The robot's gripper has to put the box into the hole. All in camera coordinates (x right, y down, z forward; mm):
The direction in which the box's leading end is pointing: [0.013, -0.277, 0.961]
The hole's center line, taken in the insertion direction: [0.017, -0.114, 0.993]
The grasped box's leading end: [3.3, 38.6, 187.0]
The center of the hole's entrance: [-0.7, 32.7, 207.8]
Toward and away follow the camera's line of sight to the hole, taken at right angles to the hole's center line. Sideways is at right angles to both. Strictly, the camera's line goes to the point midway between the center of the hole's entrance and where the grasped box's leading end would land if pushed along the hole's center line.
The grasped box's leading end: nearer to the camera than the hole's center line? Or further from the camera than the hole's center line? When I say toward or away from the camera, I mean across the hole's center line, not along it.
Further
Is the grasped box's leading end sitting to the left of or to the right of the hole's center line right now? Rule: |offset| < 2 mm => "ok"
Right
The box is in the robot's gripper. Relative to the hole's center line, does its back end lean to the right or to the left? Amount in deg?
Right, 0.5 degrees
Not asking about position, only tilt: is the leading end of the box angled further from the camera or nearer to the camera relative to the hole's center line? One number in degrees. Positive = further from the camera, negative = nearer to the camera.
-9.5
